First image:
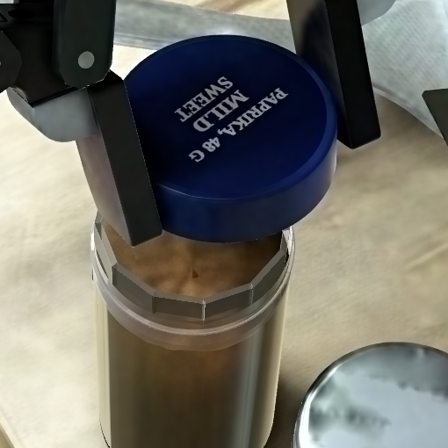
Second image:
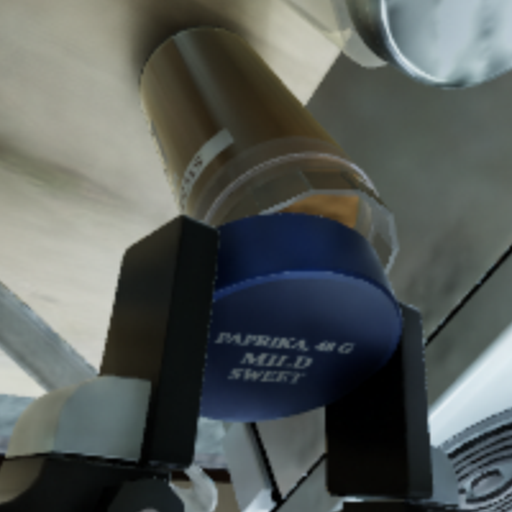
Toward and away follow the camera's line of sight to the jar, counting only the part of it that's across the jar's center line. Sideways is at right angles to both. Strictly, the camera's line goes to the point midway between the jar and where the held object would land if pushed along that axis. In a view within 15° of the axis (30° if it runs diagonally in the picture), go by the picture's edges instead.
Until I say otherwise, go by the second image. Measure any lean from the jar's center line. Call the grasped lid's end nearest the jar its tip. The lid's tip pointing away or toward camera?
toward

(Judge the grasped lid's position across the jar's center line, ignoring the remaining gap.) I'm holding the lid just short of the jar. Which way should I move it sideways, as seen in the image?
Right.

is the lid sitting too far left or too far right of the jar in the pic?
too far left

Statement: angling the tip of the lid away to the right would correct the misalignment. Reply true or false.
false

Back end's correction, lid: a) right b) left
a

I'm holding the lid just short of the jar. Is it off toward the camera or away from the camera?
It's off toward the camera.

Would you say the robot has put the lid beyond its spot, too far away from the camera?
No

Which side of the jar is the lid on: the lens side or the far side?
the lens side
